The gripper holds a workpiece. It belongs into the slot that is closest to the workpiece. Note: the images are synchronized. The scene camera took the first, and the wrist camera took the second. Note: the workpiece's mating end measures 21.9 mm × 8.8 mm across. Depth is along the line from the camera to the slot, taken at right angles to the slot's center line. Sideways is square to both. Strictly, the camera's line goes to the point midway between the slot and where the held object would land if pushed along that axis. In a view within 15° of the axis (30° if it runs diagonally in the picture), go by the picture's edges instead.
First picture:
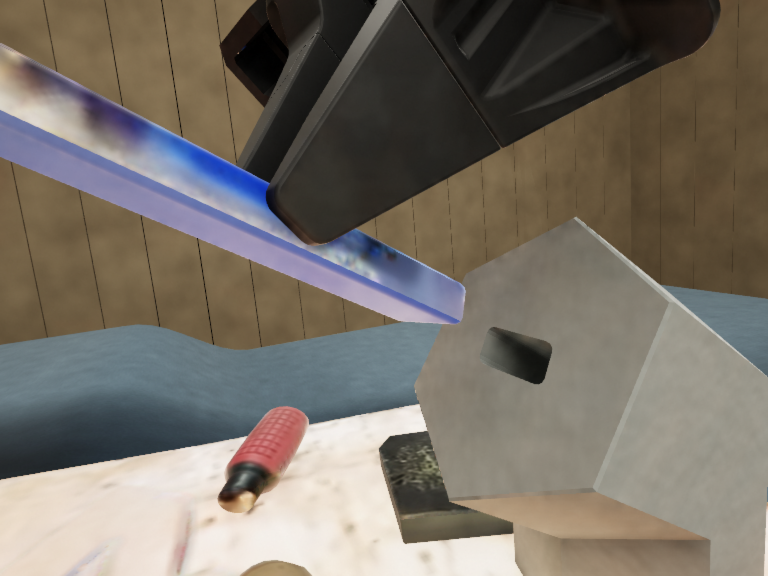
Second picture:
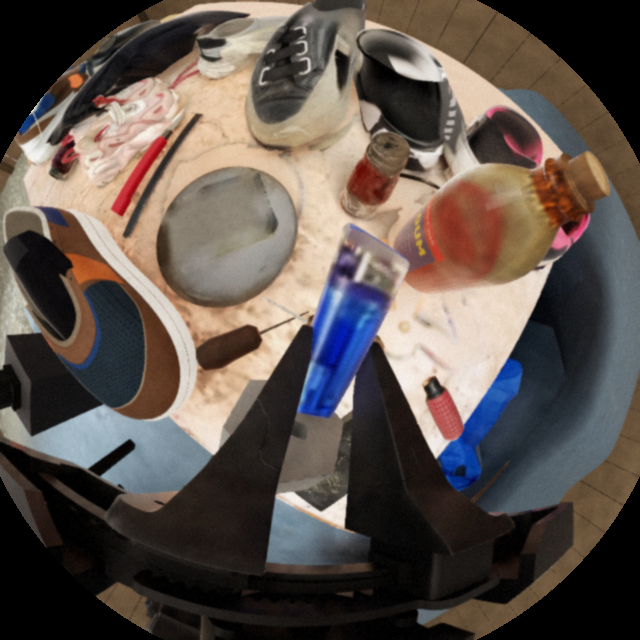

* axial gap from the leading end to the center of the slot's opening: 23 mm
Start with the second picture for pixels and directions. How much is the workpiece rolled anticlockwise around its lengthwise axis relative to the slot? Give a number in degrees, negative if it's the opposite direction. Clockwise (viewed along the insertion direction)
11
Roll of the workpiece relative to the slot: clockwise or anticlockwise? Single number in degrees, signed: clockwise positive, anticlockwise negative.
-11
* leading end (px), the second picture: (308, 409)
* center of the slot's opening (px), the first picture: (513, 353)
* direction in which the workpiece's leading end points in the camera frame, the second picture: [-0.29, 0.82, 0.49]
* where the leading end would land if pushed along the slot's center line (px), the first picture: (505, 346)
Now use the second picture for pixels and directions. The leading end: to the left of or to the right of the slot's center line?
right
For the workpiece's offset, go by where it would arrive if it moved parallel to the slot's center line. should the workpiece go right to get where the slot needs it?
no
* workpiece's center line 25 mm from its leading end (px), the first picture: (338, 261)
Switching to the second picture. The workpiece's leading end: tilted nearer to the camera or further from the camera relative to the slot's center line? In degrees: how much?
3° nearer
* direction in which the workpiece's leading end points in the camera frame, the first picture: [0.76, 0.34, 0.56]
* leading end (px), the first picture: (433, 305)
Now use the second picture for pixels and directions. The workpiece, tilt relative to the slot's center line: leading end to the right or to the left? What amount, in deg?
8° right
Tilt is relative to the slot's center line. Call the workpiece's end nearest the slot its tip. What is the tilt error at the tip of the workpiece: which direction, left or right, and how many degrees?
Right, 8°
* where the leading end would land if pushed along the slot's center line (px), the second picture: (293, 429)
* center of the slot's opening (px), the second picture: (288, 425)
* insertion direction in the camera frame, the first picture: [0.78, 0.43, 0.45]
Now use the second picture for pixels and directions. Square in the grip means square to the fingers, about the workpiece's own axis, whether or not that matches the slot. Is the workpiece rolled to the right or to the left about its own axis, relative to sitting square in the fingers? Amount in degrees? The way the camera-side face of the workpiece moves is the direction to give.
1° left
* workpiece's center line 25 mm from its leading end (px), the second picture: (324, 373)
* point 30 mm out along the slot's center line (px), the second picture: (308, 397)
